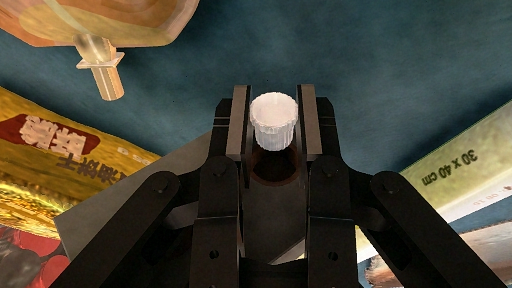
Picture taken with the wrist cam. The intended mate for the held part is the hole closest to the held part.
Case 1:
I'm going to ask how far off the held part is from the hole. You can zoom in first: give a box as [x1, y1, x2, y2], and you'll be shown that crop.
[210, 70, 340, 200]
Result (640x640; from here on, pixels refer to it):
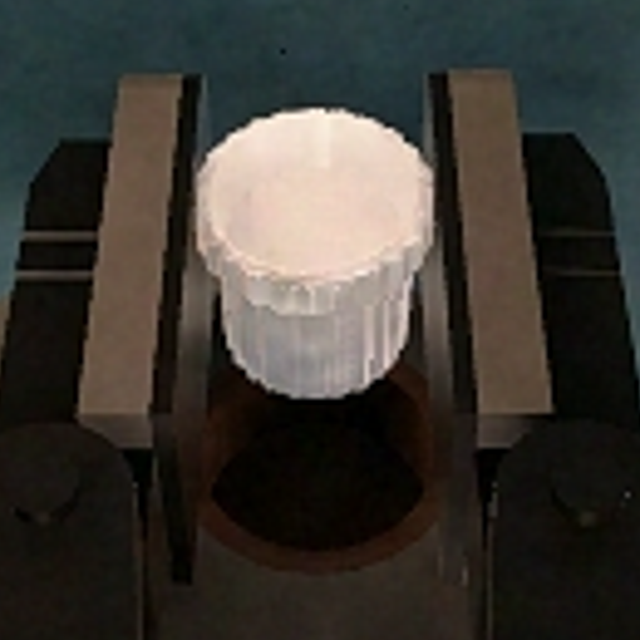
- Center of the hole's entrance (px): (316, 450)
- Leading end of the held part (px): (315, 330)
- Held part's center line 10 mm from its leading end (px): (314, 254)
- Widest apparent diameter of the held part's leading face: 183 px
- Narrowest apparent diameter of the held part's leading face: 143 px
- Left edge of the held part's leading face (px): (224, 331)
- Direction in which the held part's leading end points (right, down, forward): [0.05, 0.61, 0.79]
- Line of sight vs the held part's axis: 38 degrees
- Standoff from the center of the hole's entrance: 11.3 mm
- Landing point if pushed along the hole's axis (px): (317, 406)

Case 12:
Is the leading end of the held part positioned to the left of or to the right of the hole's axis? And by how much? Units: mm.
Right, 0.1 mm

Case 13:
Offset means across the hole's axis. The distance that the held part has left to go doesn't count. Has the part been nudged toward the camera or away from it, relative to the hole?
Away from it

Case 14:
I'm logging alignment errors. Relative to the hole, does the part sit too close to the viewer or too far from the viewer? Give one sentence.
It sits too far from the viewer.
